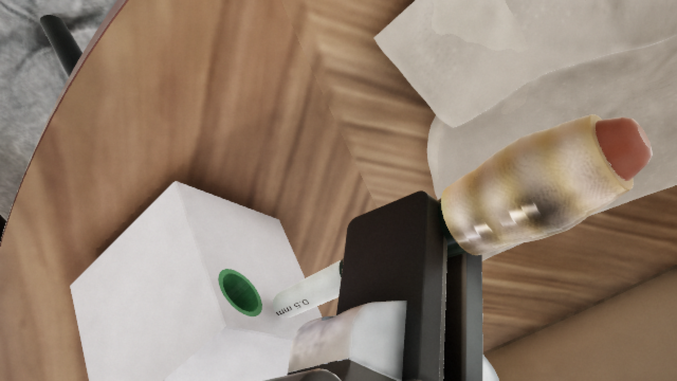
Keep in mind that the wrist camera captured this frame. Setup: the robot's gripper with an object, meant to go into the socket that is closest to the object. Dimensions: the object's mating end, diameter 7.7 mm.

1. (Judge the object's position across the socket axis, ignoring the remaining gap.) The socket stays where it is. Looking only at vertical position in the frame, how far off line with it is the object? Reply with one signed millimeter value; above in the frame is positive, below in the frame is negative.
-8.5 mm

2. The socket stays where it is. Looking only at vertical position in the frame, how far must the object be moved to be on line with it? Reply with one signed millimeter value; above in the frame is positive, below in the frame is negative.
+8.5 mm

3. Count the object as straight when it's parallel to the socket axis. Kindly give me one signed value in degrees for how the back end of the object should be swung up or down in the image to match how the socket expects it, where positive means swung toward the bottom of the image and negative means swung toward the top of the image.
-10.5°

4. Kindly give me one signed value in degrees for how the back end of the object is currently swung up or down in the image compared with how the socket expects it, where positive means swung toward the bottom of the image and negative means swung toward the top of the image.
+10.5°

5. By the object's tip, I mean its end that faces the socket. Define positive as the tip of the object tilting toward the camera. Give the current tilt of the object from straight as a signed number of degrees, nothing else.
-15.7

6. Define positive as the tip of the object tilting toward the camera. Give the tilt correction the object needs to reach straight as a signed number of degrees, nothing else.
15.7

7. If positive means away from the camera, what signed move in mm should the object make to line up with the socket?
-6.5 mm

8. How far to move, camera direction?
6.5 mm toward the camera.

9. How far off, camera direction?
6.5 mm too far from the camera.
